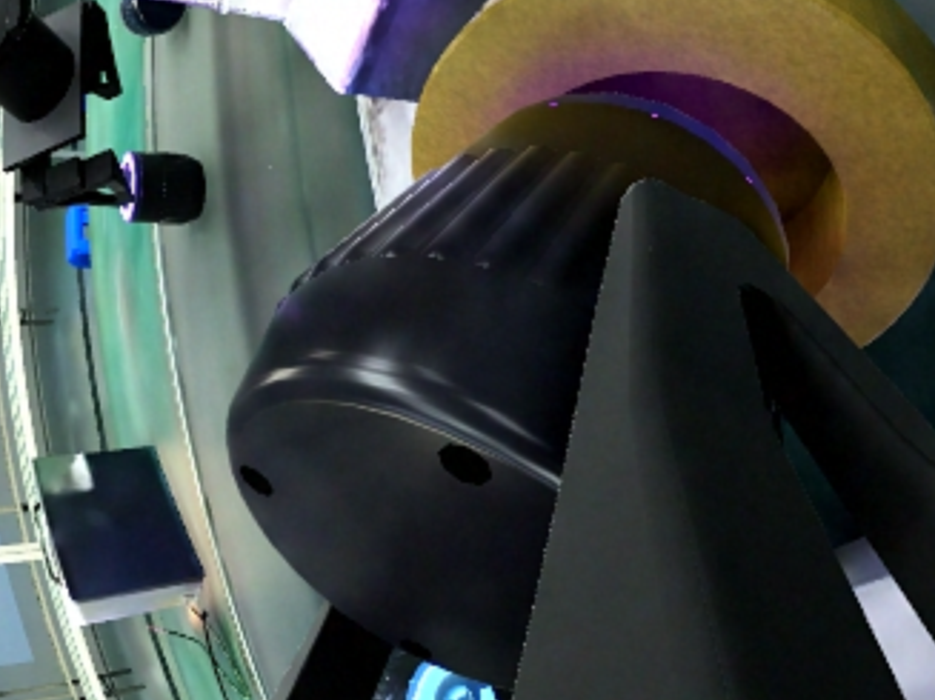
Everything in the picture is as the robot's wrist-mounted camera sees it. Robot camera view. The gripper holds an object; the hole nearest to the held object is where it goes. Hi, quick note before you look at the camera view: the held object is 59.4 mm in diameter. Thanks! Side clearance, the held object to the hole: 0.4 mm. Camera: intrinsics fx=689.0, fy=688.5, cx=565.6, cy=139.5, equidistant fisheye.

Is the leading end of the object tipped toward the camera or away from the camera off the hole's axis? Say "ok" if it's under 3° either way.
away
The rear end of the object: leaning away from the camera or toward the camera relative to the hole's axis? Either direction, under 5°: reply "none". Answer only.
toward
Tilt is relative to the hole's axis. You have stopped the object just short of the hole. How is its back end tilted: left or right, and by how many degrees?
Left, 5.3°
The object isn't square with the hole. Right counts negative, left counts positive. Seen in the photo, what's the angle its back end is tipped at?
5.3°
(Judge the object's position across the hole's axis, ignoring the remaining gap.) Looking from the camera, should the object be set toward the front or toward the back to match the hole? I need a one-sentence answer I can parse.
It should be set toward the front.
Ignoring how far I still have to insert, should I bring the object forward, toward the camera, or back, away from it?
I should bring it forward.
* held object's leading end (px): [612, 257]
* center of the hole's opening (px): [669, 228]
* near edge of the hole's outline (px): [710, 77]
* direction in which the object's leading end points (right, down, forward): [0.31, -0.35, 0.89]
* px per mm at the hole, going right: 5.9
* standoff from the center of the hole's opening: 7.7 mm
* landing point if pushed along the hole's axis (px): [621, 226]
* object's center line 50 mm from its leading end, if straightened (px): [522, 537]
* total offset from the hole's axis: 8.3 mm
